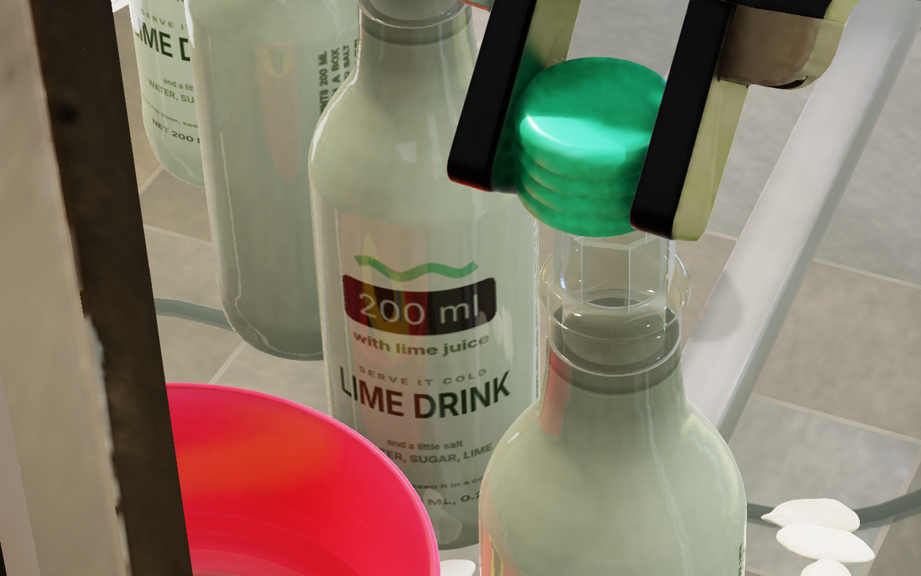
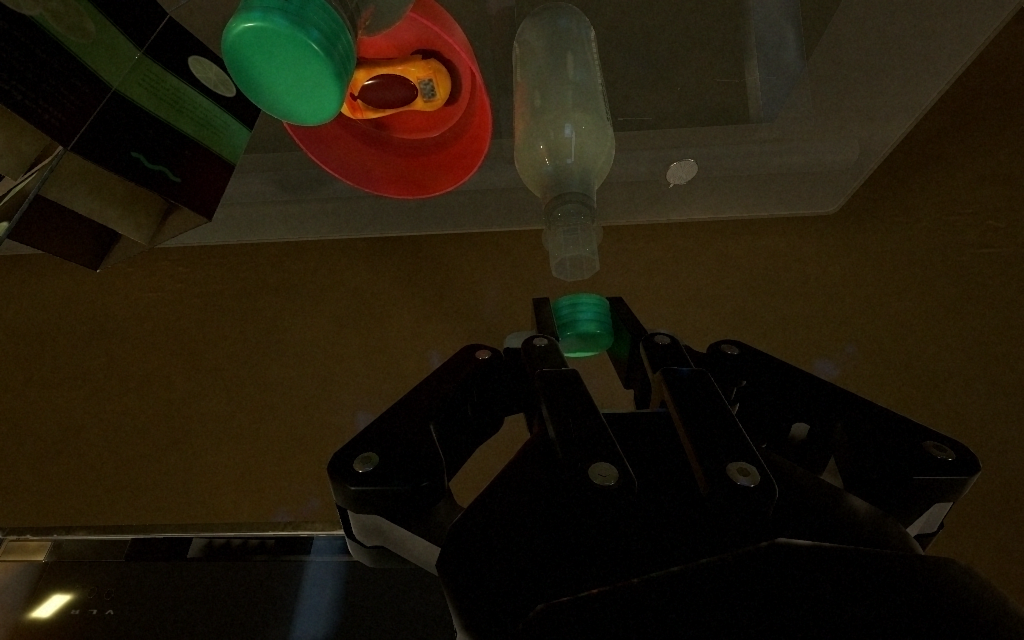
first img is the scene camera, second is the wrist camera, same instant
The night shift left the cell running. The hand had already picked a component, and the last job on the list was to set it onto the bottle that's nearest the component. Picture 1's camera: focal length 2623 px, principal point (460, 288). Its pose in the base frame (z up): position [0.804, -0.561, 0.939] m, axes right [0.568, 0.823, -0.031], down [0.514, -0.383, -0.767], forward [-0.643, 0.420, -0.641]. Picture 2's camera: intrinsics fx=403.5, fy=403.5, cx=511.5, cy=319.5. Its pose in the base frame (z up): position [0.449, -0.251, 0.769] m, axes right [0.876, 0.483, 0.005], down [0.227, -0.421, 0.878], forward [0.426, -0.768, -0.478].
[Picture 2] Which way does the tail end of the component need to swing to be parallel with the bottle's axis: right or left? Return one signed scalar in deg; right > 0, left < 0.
-1

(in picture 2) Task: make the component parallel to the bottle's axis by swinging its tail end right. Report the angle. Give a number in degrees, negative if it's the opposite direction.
-1

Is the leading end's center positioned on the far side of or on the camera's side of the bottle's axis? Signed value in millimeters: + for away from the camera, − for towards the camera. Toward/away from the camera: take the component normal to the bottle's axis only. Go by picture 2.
10.6

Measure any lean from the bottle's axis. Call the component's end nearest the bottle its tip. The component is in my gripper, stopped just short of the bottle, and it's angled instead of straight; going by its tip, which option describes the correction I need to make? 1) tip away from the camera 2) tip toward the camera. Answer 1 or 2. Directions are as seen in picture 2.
1
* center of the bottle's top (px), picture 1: (614, 211)
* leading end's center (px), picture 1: (597, 186)
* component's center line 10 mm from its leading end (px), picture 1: (597, 137)
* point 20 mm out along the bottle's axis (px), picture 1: (615, 112)
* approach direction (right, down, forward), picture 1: [0.03, 0.77, 0.64]
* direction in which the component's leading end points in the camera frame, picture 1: [0.02, 0.74, 0.67]
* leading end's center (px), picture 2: (577, 308)
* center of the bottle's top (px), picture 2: (575, 267)
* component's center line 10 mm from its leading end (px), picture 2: (580, 330)
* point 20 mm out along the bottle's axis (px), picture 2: (579, 310)
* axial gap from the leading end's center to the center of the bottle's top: 13.0 mm
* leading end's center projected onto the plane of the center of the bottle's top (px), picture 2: (575, 281)
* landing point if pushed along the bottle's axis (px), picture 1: (596, 251)
